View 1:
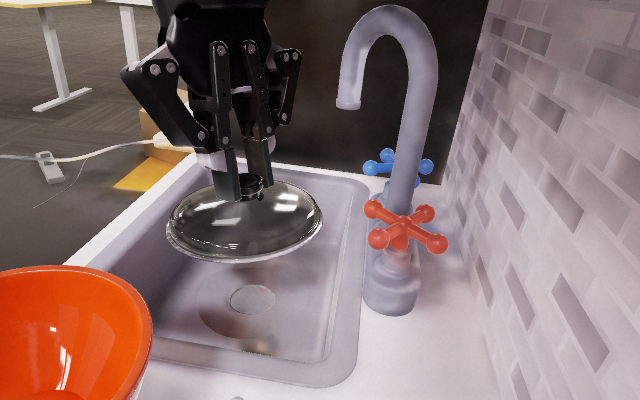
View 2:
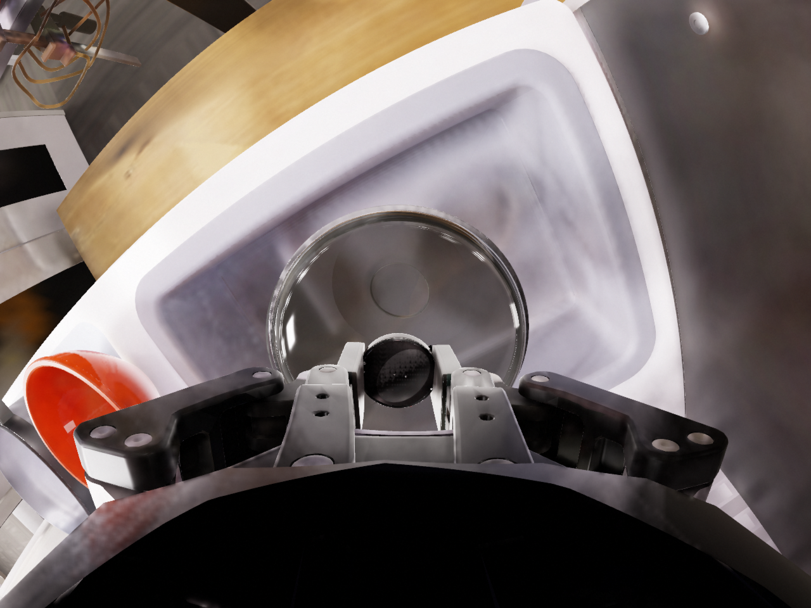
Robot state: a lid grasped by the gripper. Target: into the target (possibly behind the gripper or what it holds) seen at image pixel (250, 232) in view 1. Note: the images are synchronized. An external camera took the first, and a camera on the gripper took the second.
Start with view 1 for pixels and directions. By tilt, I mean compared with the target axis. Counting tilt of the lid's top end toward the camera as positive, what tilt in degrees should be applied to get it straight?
4°

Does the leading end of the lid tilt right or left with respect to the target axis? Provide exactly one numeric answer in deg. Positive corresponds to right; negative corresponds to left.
4

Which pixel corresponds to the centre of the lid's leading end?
(247, 221)

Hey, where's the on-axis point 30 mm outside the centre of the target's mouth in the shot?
(250, 200)

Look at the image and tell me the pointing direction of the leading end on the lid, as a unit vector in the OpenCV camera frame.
[0.00, 0.90, 0.43]

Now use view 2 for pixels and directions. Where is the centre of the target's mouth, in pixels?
(401, 334)

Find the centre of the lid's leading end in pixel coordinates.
(398, 339)

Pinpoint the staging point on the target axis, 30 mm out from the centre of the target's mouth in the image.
(400, 367)

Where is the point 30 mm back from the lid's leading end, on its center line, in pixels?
(398, 368)

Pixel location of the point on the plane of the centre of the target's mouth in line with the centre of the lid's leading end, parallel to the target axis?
(398, 329)

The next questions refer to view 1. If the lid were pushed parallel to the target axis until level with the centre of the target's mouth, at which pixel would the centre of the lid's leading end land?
(247, 231)
